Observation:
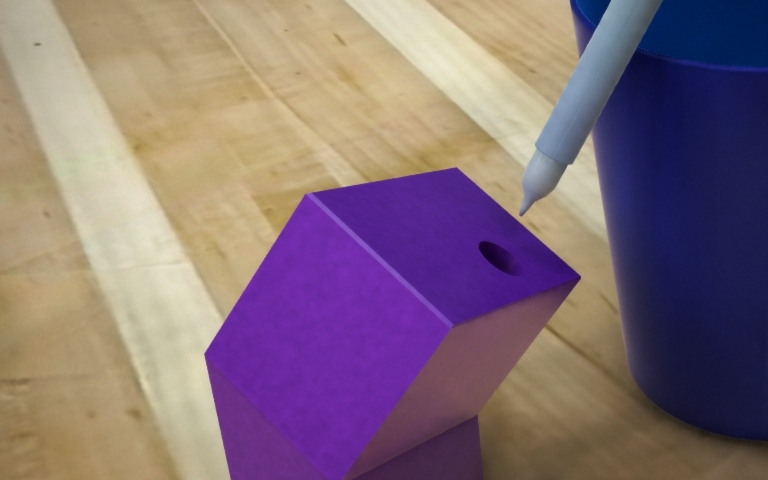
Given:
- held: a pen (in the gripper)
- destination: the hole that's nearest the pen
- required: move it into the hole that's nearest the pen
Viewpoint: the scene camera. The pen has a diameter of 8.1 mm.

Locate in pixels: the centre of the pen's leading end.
(520, 215)

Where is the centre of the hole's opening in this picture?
(500, 258)

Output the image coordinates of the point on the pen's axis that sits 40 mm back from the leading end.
(620, 31)

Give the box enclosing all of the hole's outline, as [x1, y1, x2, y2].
[478, 241, 523, 276]

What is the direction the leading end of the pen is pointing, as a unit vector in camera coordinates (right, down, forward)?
[-0.42, 0.83, 0.36]

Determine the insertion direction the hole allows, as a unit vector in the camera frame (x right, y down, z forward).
[-0.51, 0.76, 0.41]

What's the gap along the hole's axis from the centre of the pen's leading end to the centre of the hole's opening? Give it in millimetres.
7 mm

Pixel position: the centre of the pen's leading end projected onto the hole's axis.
(521, 230)

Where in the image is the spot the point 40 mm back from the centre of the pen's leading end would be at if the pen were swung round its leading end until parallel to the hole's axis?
(642, 46)

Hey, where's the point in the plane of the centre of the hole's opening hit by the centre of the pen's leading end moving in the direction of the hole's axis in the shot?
(500, 243)

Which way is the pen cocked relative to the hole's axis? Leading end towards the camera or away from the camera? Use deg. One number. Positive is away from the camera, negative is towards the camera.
-2

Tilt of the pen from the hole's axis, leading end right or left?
Right

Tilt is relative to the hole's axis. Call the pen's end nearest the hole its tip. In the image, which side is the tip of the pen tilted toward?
Right

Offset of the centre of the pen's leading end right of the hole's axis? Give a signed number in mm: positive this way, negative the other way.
-2

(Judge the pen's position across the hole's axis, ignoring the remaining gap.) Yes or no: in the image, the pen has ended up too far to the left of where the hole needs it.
Yes

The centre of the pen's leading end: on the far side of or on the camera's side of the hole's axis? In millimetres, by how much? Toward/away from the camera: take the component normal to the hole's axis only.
Far side, 6 mm
